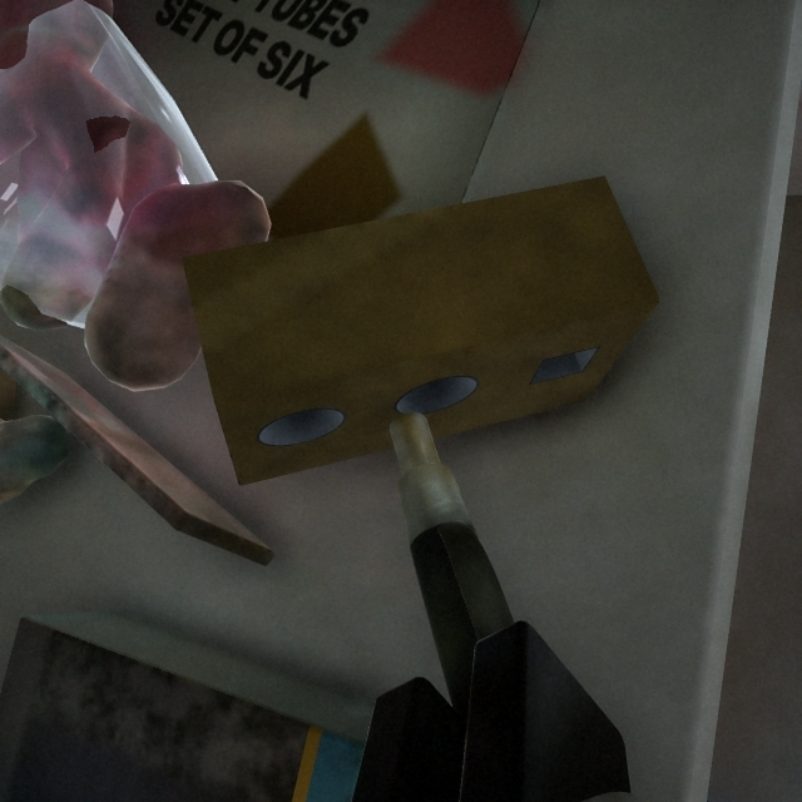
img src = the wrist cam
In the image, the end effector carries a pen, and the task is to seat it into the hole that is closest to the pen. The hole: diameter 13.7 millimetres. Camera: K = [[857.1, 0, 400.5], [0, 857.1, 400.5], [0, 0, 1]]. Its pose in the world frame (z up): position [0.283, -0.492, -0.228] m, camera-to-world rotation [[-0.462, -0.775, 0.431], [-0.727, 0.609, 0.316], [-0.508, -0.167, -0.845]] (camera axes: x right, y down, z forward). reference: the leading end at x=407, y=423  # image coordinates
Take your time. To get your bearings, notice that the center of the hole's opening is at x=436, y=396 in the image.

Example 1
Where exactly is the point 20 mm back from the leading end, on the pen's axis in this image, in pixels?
x=441, y=527

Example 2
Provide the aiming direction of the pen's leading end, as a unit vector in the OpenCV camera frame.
[-0.23, -0.73, 0.64]

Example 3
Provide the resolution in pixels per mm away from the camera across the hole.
2.0

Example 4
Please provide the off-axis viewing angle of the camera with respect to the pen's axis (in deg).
51.9

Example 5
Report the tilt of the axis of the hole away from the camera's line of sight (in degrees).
70.3

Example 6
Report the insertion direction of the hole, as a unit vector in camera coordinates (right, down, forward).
[-0.28, -0.90, 0.34]

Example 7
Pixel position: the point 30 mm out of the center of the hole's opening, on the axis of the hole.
x=493, y=571

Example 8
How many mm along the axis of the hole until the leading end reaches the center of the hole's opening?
4 mm

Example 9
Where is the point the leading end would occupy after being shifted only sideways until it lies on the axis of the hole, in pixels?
x=444, y=420

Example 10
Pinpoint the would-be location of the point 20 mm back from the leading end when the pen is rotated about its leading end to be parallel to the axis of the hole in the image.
x=444, y=543

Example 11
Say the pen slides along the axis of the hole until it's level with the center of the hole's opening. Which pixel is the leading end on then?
x=400, y=398

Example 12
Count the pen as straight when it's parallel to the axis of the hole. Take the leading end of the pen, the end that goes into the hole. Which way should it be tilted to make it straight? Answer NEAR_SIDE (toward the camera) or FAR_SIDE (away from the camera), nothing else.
NEAR_SIDE

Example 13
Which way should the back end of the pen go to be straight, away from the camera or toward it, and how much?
Away from the camera, 19.5 degrees.

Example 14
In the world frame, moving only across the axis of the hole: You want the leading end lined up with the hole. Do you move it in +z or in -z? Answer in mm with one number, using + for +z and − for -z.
-6

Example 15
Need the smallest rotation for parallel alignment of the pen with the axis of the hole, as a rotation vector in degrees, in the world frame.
[-4, -17, -9]

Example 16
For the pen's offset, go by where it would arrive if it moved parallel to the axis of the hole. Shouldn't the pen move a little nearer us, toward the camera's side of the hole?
No

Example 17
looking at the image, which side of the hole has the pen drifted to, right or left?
left

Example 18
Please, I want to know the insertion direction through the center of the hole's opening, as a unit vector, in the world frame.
[0.97, -0.24, 0.00]

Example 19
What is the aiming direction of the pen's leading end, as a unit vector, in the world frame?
[0.95, -0.07, -0.30]
